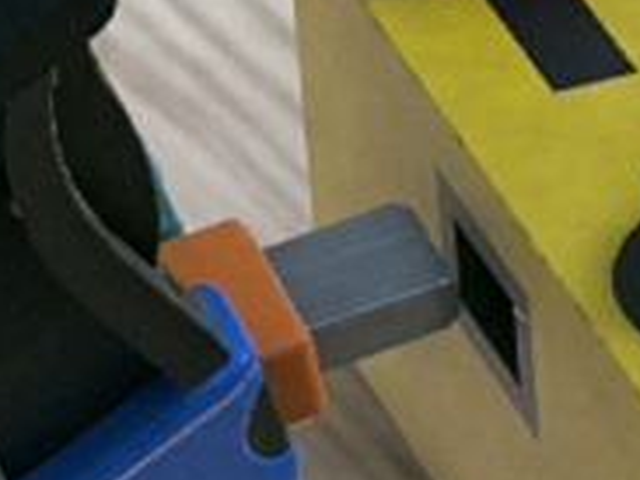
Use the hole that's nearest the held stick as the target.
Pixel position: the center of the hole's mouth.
(486, 302)
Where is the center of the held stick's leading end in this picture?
(437, 259)
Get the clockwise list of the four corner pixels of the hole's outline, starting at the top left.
(455, 223), (513, 306), (518, 381), (461, 298)
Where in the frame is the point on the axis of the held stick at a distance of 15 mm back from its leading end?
(275, 316)
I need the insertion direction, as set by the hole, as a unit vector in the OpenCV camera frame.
[0.94, -0.23, 0.24]
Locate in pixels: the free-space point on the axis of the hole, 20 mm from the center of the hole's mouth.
(268, 356)
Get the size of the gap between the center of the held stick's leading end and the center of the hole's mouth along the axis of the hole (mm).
4 mm
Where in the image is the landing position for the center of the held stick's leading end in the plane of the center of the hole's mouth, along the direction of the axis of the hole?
(475, 249)
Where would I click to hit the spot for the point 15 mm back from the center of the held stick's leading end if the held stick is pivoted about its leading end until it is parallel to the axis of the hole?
(272, 299)
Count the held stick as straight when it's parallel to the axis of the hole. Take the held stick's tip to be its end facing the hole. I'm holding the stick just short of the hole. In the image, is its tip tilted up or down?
Up
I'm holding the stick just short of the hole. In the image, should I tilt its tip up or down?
Down
